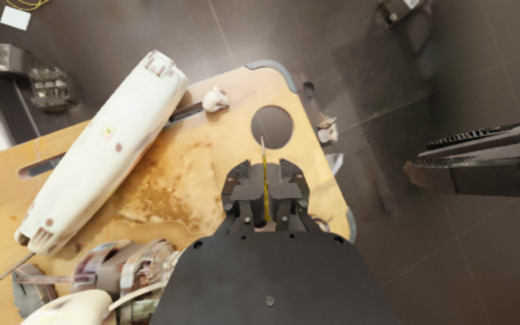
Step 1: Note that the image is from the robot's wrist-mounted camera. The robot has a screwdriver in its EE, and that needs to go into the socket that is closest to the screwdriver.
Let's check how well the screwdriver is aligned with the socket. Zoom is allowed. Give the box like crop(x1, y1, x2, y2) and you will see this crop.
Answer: crop(180, 160, 290, 270)
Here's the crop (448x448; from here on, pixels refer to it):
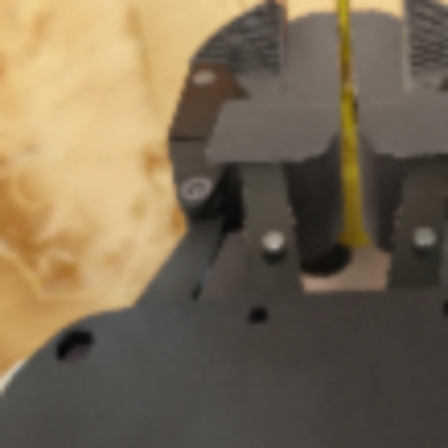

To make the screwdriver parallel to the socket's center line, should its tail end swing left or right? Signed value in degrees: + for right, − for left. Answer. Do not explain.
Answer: 0

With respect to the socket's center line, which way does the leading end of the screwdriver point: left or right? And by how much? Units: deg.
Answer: 0°

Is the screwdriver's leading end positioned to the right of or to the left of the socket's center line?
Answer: right

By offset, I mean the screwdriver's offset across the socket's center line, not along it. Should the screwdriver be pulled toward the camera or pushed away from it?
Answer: pulled

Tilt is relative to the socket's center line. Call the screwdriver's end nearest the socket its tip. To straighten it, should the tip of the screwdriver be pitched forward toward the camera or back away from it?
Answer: The tip should be pitched forward toward the camera.

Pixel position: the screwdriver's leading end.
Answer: (356, 231)

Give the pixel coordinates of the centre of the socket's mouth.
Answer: (322, 255)

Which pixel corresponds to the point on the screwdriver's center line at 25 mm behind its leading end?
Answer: (353, 178)

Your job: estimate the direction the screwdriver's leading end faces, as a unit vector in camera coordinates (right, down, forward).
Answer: [0.07, 0.91, 0.41]

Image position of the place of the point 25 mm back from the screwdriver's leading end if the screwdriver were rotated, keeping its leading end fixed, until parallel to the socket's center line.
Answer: (352, 172)

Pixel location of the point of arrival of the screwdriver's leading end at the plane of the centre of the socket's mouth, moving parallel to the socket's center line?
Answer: (356, 236)
